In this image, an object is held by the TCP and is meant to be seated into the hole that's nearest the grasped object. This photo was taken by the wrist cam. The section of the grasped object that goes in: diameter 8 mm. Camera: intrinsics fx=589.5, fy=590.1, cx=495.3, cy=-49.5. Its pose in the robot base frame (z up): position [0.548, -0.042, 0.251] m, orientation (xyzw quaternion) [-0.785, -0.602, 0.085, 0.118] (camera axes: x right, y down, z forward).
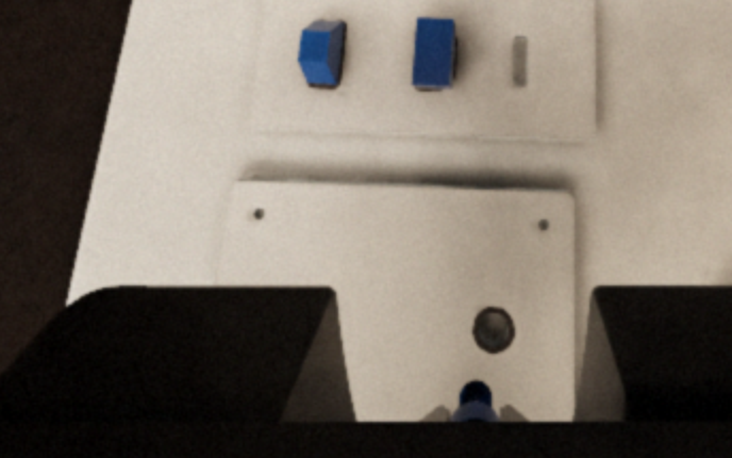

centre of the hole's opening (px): (493, 330)
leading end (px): (475, 398)
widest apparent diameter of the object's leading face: 38 px
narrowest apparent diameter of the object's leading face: 33 px
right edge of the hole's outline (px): (508, 330)
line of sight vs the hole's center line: 16°
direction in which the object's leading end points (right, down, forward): [-0.02, 0.27, 0.96]
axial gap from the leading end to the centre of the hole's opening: 31.6 mm
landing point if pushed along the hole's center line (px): (478, 351)

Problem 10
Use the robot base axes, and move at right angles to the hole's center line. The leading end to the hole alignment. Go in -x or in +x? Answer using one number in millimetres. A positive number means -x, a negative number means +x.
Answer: 4.3

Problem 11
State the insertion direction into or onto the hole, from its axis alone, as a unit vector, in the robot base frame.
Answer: [0.00, 0.00, -1.00]

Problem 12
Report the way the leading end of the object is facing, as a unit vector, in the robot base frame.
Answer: [-0.02, 0.00, -1.00]

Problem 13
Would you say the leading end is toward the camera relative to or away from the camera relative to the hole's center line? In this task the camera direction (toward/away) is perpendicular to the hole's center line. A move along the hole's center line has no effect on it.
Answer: away

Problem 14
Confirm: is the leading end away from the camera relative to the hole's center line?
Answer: yes
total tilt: 1°
